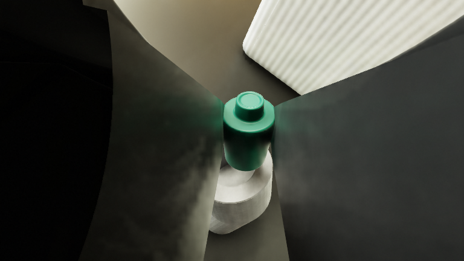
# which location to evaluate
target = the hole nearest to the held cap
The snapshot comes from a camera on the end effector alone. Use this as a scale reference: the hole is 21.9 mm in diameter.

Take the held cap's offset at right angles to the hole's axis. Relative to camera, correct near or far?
Far
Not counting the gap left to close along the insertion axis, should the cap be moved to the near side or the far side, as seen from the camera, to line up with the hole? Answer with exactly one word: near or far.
far
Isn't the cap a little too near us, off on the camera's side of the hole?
Yes
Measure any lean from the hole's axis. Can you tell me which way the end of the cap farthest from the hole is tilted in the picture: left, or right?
Right
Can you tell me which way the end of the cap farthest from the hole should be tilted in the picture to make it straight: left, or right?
Left
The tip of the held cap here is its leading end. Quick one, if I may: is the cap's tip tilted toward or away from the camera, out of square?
Toward
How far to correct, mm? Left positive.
6.4 mm
